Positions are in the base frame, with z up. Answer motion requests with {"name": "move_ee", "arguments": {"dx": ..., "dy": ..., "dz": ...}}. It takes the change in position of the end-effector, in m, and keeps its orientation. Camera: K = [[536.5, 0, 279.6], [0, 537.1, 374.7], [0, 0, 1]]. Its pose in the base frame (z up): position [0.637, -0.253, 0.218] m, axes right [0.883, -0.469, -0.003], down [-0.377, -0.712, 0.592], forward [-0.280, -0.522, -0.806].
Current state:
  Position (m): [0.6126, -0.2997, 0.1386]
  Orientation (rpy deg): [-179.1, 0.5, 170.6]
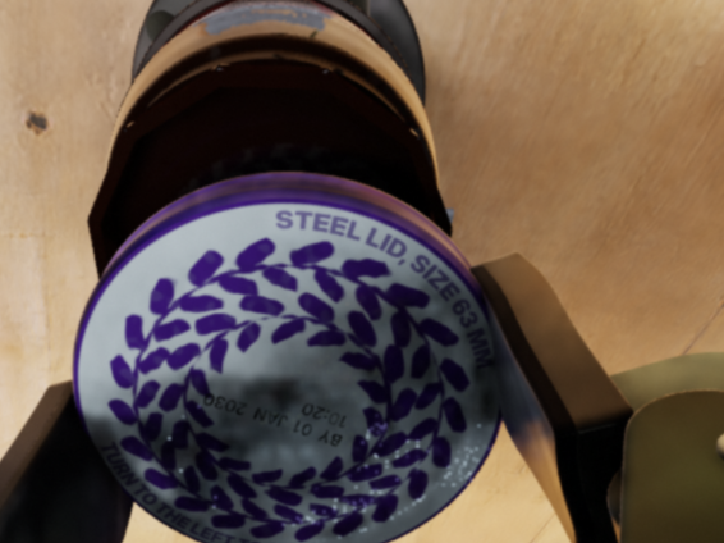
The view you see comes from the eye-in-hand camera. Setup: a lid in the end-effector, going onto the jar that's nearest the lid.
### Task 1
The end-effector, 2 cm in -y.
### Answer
{"name": "move_ee", "arguments": {"dx": 0.0000, "dy": -0.0200, "dz": 0.0000}}
